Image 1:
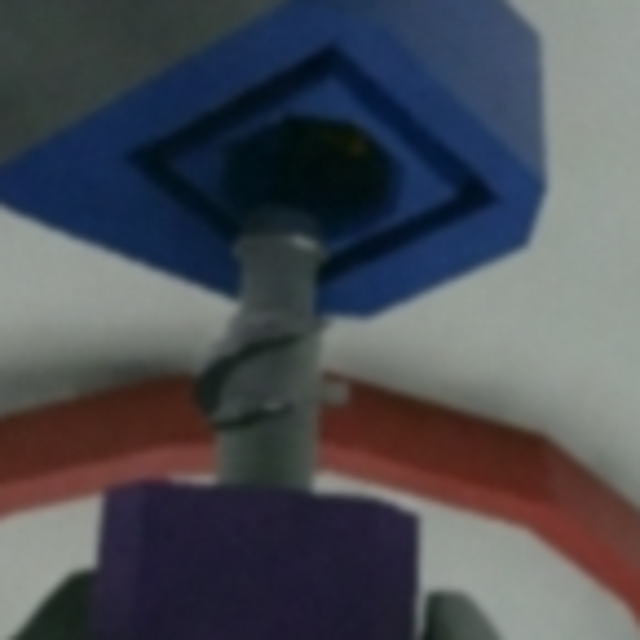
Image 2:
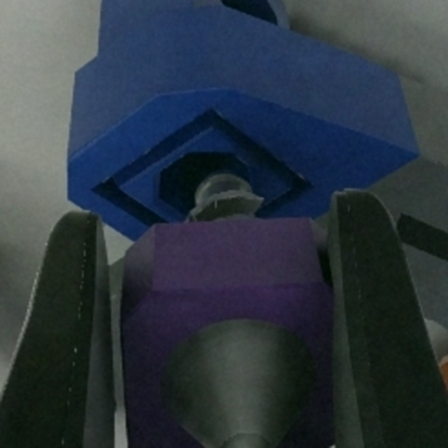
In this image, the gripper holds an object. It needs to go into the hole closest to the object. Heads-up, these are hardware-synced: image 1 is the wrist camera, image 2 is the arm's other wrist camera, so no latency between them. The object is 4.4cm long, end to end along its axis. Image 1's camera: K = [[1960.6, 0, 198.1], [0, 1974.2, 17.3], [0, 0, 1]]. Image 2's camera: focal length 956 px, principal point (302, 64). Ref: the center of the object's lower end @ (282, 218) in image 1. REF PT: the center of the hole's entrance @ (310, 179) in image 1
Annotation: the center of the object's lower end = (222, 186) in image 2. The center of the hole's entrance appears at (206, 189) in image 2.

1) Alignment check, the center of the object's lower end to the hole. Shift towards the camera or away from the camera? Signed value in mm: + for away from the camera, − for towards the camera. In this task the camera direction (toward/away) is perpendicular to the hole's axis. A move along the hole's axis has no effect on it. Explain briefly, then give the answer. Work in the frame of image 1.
Image 1: leading end at (282, 218), hole at (310, 179)
Image 2: leading end at (222, 186), hole at (206, 189)
Let g be the gap along the axis, d the offset away from image 1's camera, and s the offset to the right in image 1
s ≈ -1.9 mm
In image 1 it looks 3.0 mm out along the axis: 0.75 g + 0.66 d + 0.01 s = 3.0
In image 2 it looks -0.2 mm out along the axis: 0.75 g - 0.66 d - 0.03 s = -0.2
Solving: g = 1.8 mm, d = 2.5 mm
Answer: -2.5

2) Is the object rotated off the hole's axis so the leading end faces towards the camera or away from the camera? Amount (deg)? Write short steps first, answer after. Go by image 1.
If it were straight, the object would be seen about 50° from end-on
It's seen about 67° from end-on
Its tail end leans 67 - 50 = 17° away from the camera, so its leading end points towards the camera
Answer: 17 degrees towards
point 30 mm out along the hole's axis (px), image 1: (285, 534)
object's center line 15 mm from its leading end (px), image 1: (269, 413)
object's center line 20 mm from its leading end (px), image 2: (231, 286)
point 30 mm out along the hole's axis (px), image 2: (218, 408)
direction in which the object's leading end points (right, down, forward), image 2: [-0.12, -0.41, 0.91]
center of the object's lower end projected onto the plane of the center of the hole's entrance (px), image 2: (222, 175)
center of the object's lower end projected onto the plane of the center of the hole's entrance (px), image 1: (284, 199)

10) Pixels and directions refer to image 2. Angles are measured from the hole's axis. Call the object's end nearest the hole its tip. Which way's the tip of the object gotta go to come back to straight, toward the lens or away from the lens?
Toward

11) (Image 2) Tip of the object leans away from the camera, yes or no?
Yes

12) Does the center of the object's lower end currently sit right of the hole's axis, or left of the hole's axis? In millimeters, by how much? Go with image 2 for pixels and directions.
2.0 mm right

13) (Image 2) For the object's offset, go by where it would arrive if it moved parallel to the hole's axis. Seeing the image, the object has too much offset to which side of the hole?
The right
